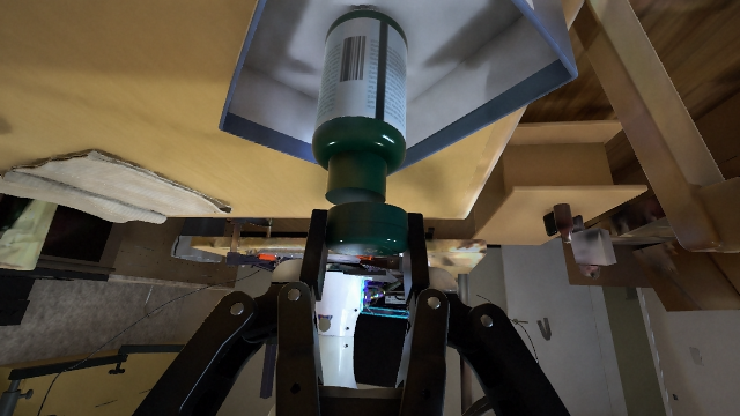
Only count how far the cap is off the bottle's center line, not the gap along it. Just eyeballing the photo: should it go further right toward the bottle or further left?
It should go further left.

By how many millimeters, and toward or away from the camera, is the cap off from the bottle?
3.1 mm toward the camera.
